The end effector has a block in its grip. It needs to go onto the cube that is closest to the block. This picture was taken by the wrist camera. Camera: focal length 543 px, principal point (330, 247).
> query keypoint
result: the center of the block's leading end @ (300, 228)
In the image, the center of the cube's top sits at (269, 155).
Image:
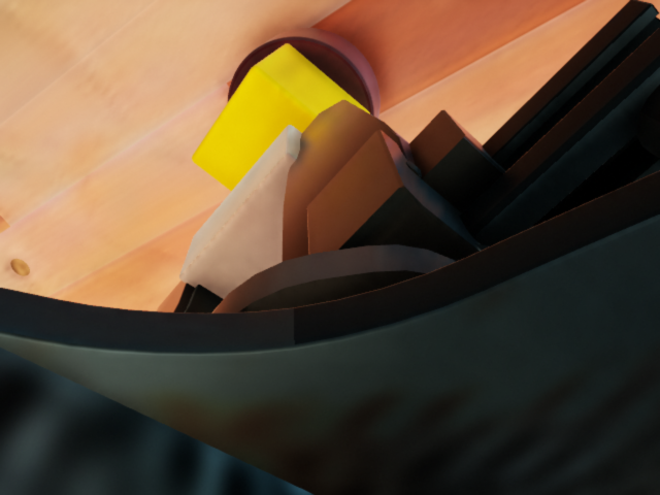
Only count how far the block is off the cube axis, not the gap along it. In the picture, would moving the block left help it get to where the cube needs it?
Yes

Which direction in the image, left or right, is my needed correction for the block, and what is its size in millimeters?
Left, 13.1 mm

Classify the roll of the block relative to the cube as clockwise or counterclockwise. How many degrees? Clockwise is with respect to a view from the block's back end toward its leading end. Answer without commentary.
Clockwise, 3°

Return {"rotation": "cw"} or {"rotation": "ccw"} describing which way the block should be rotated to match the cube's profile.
{"rotation": "ccw"}

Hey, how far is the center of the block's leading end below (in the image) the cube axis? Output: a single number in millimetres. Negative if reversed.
3.6

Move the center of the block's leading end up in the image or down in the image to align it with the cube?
Up

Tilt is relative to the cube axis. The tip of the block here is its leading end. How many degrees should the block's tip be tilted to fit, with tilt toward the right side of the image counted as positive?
13°
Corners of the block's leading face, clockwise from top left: (289, 122), (408, 219), (309, 315), (192, 237)
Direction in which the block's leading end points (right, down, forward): [-0.05, -0.50, 0.87]
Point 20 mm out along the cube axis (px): (241, 192)
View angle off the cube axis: 27°
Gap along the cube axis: 25.7 mm
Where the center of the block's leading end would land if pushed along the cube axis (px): (326, 174)
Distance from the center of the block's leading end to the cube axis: 13.5 mm
